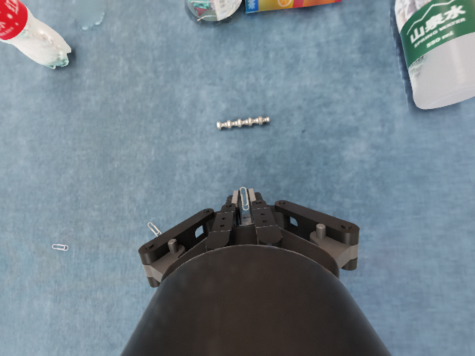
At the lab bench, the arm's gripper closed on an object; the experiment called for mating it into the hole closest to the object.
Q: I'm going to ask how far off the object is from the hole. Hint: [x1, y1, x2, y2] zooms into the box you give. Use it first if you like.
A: [210, 170, 310, 270]
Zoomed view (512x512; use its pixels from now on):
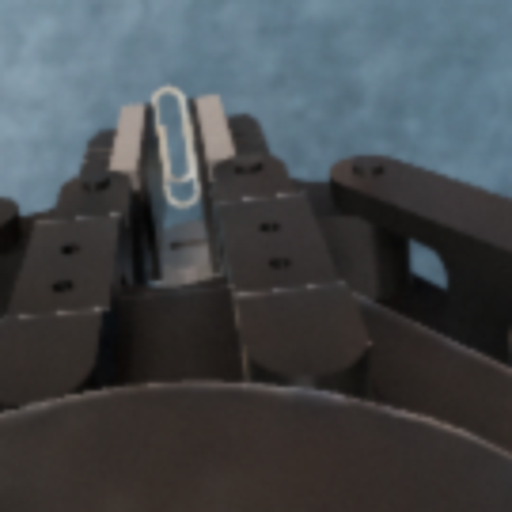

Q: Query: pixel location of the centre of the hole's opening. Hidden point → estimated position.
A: [190, 243]

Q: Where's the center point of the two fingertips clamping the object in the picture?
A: [176, 156]

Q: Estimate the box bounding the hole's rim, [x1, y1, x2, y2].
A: [169, 237, 212, 249]

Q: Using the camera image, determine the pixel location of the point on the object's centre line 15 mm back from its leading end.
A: [176, 145]

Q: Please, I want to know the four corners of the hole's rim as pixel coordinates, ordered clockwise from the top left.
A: [169, 243], [211, 237], [212, 243], [169, 249]

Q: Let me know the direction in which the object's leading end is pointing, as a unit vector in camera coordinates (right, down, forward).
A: [0.13, 0.95, 0.28]

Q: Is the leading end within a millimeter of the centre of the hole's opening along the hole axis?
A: no

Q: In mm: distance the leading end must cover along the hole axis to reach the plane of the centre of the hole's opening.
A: 8 mm

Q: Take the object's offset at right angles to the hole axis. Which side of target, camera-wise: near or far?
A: Far.

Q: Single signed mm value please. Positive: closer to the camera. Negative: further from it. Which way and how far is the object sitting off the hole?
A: -2

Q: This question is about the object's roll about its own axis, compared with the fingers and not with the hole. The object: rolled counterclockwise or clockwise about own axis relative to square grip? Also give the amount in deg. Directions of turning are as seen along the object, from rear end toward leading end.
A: Unclear from this view: somewhere between 23 degrees clockwise and 19 degrees counterclockwise. I'd look again from closer, or from another side.

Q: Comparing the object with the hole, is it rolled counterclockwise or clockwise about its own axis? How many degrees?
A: Hard to tell from this view: somewhere between 18 degrees clockwise and 24 degrees counterclockwise. A closer look or another angle would help.

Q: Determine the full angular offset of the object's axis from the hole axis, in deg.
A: 4
